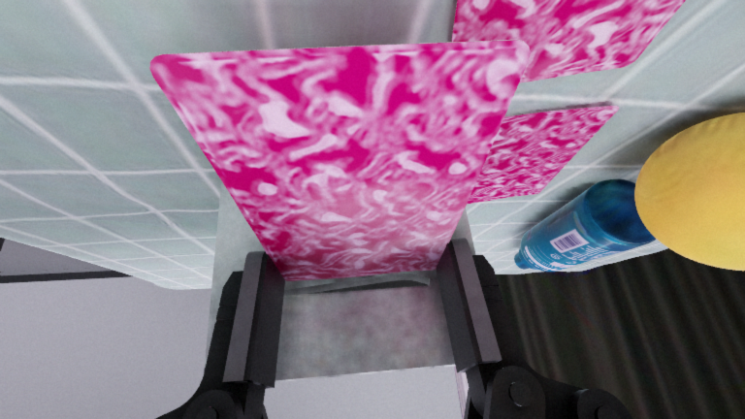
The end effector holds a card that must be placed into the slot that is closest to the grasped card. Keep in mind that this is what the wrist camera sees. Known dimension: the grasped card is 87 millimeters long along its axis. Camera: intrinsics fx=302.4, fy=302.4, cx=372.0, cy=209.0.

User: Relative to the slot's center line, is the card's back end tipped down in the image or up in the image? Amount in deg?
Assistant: Up, 13 degrees

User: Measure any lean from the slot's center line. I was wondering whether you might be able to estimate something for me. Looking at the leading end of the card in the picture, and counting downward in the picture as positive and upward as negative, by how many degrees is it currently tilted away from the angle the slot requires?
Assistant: +13°

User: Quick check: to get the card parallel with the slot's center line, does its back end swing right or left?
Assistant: Left

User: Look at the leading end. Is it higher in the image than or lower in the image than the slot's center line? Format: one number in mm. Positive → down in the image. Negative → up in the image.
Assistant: -3

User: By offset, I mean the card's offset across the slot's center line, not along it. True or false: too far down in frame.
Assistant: False
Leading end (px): (361, 275)
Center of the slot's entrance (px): (349, 284)
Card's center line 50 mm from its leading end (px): (355, 198)
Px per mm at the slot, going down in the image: 2.6

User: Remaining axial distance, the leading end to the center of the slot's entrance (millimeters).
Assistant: Hard to tell when looking along the axis: roughly 2 to 15 mm. A look from the side would help.
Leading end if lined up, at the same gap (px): (347, 283)
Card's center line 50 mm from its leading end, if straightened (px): (326, 244)
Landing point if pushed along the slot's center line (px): (363, 277)
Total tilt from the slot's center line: 15 degrees
